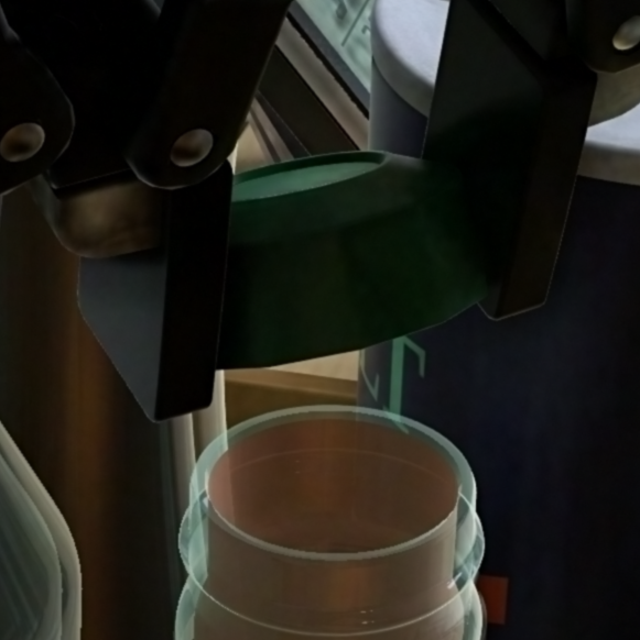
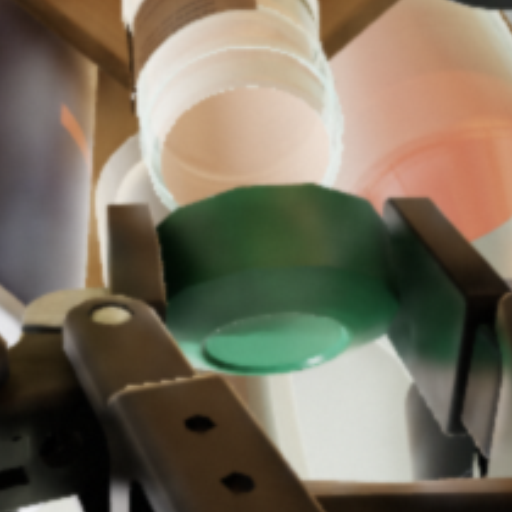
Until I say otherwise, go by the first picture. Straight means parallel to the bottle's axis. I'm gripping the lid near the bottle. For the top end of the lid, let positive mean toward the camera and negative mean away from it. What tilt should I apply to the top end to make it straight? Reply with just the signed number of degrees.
17
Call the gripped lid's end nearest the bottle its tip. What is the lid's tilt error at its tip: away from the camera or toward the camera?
The tip is off by 17° toward the camera.
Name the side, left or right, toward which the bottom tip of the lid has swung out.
right
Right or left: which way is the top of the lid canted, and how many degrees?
Left, 13 degrees
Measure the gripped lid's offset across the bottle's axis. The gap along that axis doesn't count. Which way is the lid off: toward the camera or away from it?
Away from the camera, 2.1 mm.
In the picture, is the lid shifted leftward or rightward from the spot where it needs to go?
It's shifted leftward.
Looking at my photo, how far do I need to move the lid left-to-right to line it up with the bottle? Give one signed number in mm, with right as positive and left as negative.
+2.2 mm
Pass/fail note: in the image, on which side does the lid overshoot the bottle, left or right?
Left
